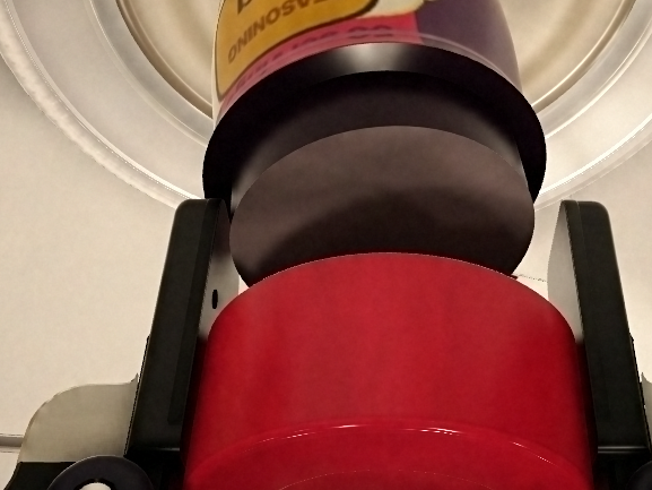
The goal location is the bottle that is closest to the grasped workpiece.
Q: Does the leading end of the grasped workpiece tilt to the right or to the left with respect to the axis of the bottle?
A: Right
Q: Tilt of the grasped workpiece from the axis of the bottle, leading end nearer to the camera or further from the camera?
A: Nearer
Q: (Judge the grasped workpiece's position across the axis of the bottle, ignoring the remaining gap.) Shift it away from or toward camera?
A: Toward
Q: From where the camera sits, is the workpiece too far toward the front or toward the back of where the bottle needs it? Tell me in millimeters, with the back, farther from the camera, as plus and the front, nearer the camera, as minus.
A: +10.3 mm
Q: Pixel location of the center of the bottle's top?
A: x=384, y=240
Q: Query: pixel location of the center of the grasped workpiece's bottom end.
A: x=392, y=362
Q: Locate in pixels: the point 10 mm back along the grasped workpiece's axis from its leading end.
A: x=390, y=431
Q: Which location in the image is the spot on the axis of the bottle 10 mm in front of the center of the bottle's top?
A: x=391, y=298
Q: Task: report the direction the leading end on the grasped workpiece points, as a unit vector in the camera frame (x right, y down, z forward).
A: [0.00, -0.73, 0.68]
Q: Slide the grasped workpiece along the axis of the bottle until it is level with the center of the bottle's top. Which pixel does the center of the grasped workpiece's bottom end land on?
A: x=384, y=287
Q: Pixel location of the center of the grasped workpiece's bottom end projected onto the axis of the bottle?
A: x=393, y=316
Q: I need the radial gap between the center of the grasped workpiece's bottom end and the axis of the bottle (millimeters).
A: 10.3
